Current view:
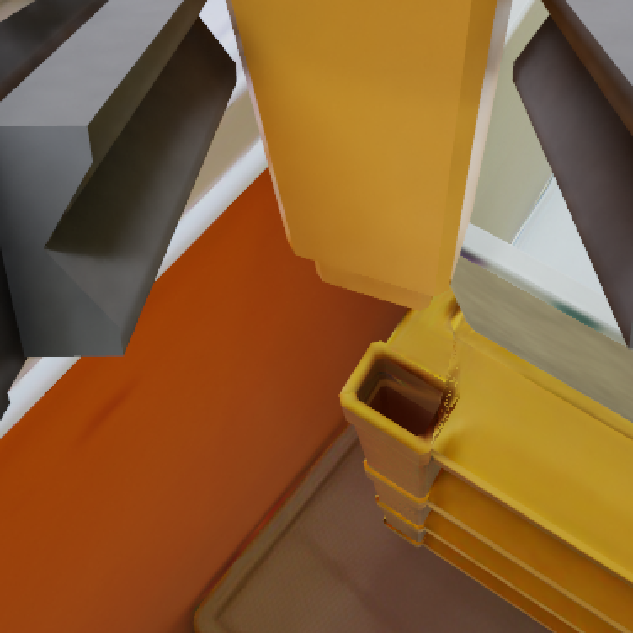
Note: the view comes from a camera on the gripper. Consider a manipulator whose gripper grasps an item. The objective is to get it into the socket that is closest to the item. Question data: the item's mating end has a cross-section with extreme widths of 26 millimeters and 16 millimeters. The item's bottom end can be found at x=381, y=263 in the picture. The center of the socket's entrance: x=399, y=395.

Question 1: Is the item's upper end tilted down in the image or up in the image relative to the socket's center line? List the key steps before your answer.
Lower end at x=381, y=263
50 mm back along its center line: x=379, y=153
If it were straight, that would be at x=373, y=160
The difference has a component of 6.9 px up in the image
At about 5.16 px/mm, that's 6.9 / 5.16 = 1.3 mm
Its upper end leans asin(1.3 / 50) = 1° that way, so its lower end points down in the image
So: up

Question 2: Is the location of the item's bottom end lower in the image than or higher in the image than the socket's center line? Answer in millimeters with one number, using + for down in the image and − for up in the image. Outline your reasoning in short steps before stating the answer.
Lower end at x=381, y=263, socket at x=399, y=395
Gap along the axis ≈ 119.7 mm
Pushed straight in, it lands at x=392, y=385
Its miss has a component of 10.5 px up in the image
Scale that way ≈ 2.95 px/mm
Offset = 10.5 / 2.95 = 3.6 mm
So: -3.6

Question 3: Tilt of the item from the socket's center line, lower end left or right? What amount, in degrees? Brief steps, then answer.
Lower end at x=381, y=263
50 mm back along its center line: x=379, y=153
If it were straight, that would be at x=373, y=160
The difference has a component of 6.1 px right
At about 5.81 px/mm, that's 6.1 / 5.81 = 1.0 mm
Its upper end leans asin(1.0 / 50) = 1° that way, so its lower end points left
So: 1° left

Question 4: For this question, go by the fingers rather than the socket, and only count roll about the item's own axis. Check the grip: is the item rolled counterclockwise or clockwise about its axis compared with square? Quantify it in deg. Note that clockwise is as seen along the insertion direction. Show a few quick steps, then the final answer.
Across its lower end, its midline runs from x=326, y=247 to x=437, y=280
Square in the fingers, that would run from x=323, y=264 to x=440, y=262
So it's rolled about 19° clockwise
So: 19° clockwise

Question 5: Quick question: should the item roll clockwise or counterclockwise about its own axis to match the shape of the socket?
clockwise
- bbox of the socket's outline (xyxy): [352, 354, 446, 439]
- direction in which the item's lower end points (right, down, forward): [-0.01, 0.50, 0.87]
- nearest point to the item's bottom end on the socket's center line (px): x=393, y=278
